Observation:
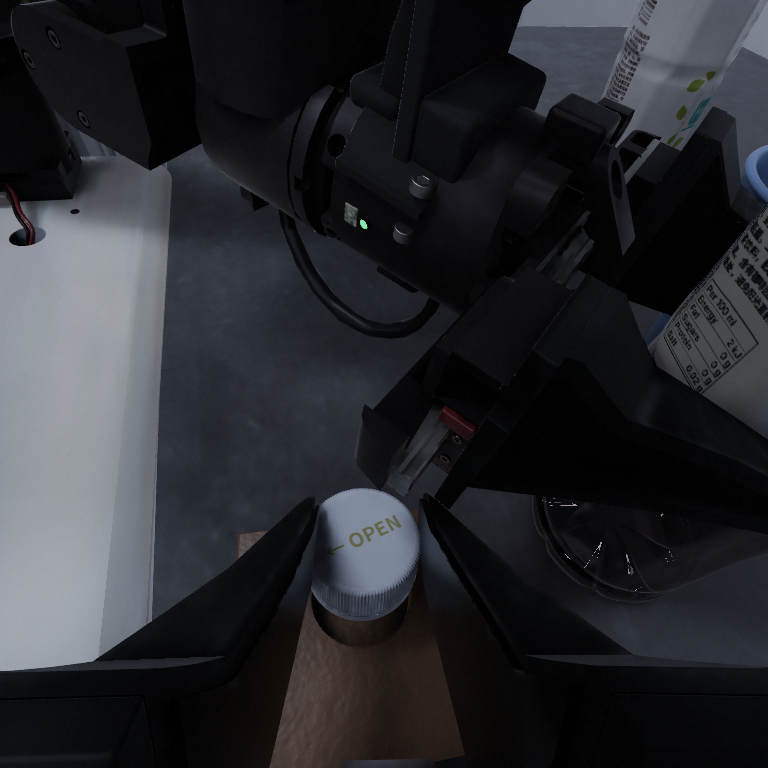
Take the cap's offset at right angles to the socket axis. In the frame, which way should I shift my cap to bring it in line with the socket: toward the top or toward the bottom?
bottom

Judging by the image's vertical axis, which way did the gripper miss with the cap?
Up

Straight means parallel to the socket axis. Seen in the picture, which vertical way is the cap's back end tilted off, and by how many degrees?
Up, 12°

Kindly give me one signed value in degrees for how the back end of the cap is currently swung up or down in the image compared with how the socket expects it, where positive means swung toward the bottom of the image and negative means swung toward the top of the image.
-12°
